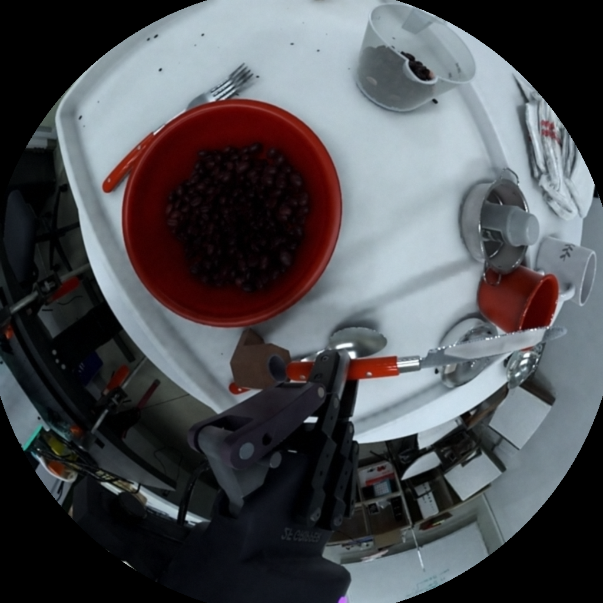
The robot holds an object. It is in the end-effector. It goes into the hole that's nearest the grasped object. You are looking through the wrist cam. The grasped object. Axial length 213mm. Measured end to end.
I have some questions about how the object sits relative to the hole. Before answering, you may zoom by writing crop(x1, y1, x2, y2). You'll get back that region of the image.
crop(250, 290, 390, 430)
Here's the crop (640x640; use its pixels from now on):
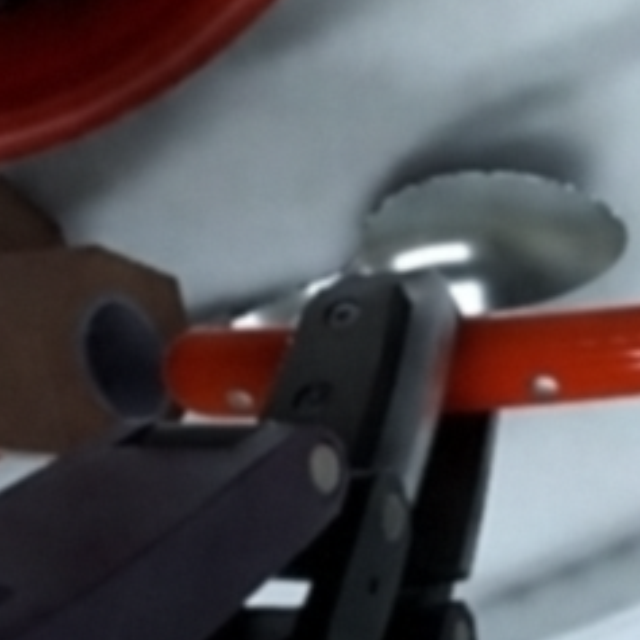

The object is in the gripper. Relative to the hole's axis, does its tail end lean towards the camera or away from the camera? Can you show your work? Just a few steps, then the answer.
Leading end at (171,375)
50 mm back along its center line: (440,366)
If it were straight, that would be at (430,367)
The difference has a component of 10.9 px away from the camera
At about 2.89 px/mm, that's 10.9 / 2.89 = 3.8 mm
Its tail end leans asin(3.8 / 50) = 4° that way, so its leading end points towards the camera
Answer: Away

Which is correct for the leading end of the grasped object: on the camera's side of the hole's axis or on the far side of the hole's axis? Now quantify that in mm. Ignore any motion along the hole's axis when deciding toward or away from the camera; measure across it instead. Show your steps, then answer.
Leading end at (171,375), hole at (127,361)
Gap along the axis ≈ 2.6 mm
Pushed straight in, it lands at (160,375)
Its miss has a component of 33.3 px away from the camera
Scale that way ≈ 3.85 px/mm
Offset = 33.3 / 3.85 = 8.6 mm
Answer: 8.6 mm to the far side

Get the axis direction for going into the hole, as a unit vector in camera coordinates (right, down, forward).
[-0.80, 0.20, 0.57]

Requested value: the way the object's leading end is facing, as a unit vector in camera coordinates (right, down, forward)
[-0.84, 0.18, 0.51]

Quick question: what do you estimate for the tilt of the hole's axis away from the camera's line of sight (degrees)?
47

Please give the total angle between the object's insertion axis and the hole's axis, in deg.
4
